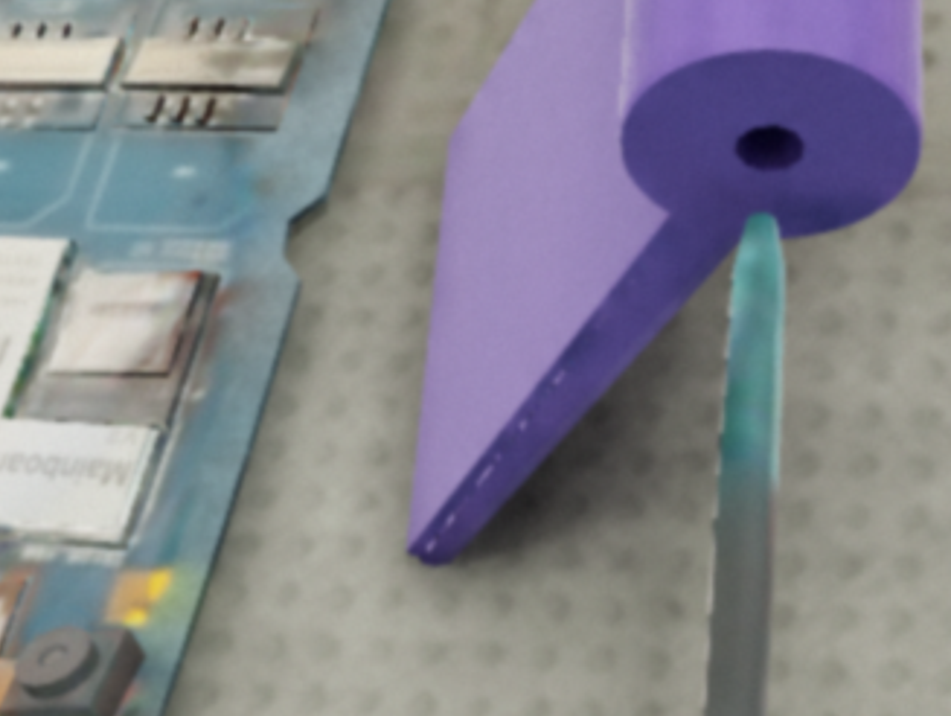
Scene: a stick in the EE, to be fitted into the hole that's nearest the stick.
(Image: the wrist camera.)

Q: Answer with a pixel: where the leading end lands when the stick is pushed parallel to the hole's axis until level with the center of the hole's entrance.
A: (762, 194)
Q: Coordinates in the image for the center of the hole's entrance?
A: (769, 148)
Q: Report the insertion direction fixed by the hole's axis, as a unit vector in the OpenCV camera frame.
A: [0.04, -0.85, 0.53]
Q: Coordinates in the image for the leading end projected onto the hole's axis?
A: (769, 176)
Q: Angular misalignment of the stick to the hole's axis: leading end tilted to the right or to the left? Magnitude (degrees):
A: 1° right
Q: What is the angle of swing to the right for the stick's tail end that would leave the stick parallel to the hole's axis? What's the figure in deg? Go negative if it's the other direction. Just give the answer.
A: 1
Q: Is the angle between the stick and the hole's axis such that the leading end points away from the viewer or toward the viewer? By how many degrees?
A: 1° toward
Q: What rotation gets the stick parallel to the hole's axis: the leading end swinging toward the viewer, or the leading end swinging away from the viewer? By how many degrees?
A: 1° away
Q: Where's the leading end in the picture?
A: (761, 221)
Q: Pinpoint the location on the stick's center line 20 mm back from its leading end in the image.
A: (747, 486)
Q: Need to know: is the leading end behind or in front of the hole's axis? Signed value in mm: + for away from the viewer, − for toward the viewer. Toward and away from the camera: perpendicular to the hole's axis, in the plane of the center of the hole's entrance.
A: 4.8
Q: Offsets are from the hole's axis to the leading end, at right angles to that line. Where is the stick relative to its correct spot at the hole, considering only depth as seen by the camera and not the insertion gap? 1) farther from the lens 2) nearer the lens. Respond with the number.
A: 1
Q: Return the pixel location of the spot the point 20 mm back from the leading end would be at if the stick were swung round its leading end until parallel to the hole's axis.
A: (754, 485)
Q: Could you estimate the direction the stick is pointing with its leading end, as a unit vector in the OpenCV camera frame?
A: [0.06, -0.85, 0.52]
